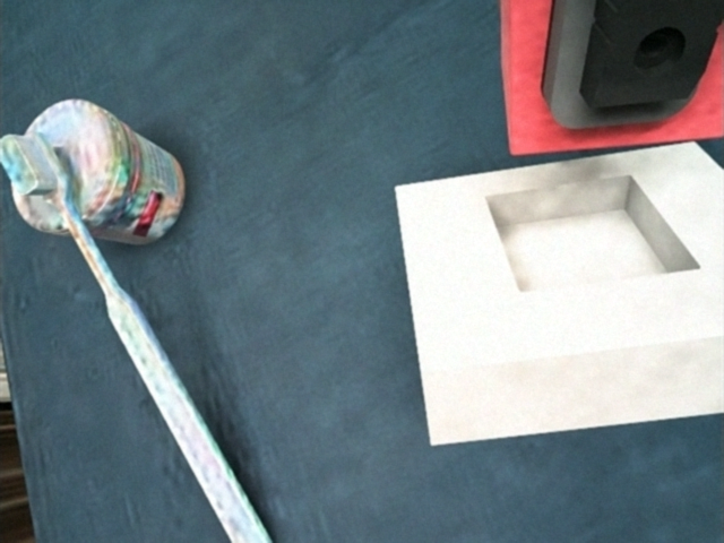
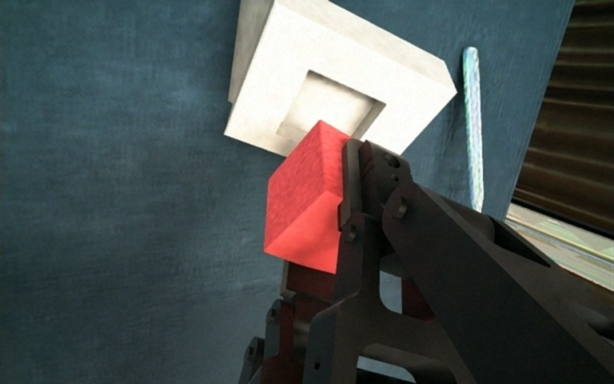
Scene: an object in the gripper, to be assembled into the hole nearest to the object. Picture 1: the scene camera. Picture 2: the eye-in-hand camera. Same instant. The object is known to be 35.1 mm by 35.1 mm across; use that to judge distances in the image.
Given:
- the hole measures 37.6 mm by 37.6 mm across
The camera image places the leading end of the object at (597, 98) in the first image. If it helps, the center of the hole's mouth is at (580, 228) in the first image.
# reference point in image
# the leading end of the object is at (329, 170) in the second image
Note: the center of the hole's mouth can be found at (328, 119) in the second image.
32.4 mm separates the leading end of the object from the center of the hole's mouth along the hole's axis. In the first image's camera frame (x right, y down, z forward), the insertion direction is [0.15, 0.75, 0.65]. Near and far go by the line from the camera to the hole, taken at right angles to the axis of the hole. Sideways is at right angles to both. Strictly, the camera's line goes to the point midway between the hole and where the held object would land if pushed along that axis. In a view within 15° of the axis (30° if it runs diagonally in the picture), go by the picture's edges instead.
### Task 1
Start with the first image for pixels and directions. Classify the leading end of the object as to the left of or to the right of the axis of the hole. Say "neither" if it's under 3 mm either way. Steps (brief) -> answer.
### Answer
Leading end at (597, 98), hole at (580, 228)
Gap along the axis ≈ 32.4 mm
Pushed straight in, it lands at (581, 228)
Its miss has a component of 0.7 px to the right
Scale that way ≈ 4.54 px/mm
Offset = 0.7 / 4.54 = 0.2 mm
Answer: neither
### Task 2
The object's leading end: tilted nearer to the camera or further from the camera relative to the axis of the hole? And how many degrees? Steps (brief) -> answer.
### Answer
Leading end at (597, 98)
10 mm back along its center line: (602, 49)
If it were straight, that would be at (603, 47)
The difference has a component of 1.6 px nearer to the camera
At about 2.08 px/mm, that's 1.6 / 2.08 = 0.8 mm
Its rear end leans asin(0.8 / 10) = 5° that way, so its leading end points further from the camera
Answer: Further, 5°
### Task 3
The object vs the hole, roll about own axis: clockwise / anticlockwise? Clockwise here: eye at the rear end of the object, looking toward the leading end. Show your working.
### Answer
Across its leading end, its midline runs from (505, 108) to (695, 88)
Matched to the hole, that would run from (507, 115) to (689, 80)
So it's rolled about 10° clockwise
Answer: Clockwise
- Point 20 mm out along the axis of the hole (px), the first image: (589, 153)
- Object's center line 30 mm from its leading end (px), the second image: (335, 230)
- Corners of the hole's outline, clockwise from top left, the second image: (308, 68), (387, 104), (344, 160), (275, 134)
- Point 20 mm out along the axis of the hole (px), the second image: (328, 149)
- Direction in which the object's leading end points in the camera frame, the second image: [-0.03, -0.72, 0.69]
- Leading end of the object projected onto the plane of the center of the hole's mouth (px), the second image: (328, 119)
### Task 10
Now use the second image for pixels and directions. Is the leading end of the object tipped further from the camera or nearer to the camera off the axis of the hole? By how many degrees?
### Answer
Further, 2°
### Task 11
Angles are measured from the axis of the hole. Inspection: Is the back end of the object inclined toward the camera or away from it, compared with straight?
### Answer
The back end is inclined 2° toward the camera.
